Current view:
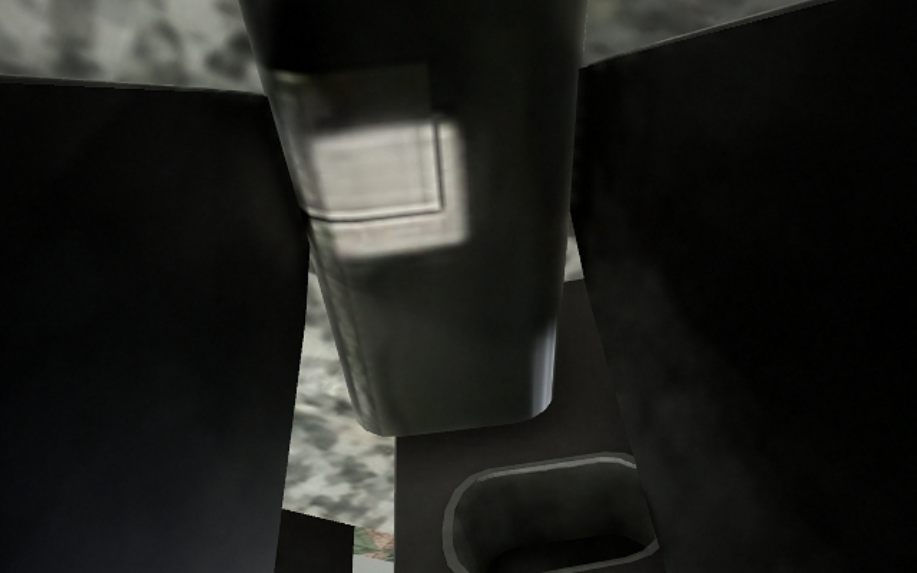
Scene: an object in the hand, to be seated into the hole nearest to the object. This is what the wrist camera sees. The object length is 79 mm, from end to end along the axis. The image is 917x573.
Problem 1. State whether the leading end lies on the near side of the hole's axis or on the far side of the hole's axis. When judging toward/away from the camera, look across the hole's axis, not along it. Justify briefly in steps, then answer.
Leading end at (454, 393), hole at (556, 513)
Gap along the axis ≈ 10.7 mm
Pushed straight in, it lands at (470, 442)
Its miss has a component of 91.2 px to the far side
Scale that way ≈ 7.1 px/mm
Offset = 91.2 / 7.1 = 12.8 mm
So: Far side
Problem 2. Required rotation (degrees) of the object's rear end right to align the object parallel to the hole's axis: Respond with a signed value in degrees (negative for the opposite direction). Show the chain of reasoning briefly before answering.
Leading end at (454, 393)
30 mm back along its center line: (434, 194)
If it were straight, that would be at (389, 197)
The difference has a component of 44.6 px right
At about 10.92 px/mm, that's 44.6 / 10.92 = 4.1 mm
Its rear end leans asin(4.1 / 30) = 8° that way, so its leading end points left
So: -8
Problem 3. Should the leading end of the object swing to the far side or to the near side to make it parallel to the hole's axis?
Near side
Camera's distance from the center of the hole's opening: 8.7 cm
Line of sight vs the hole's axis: 28 degrees
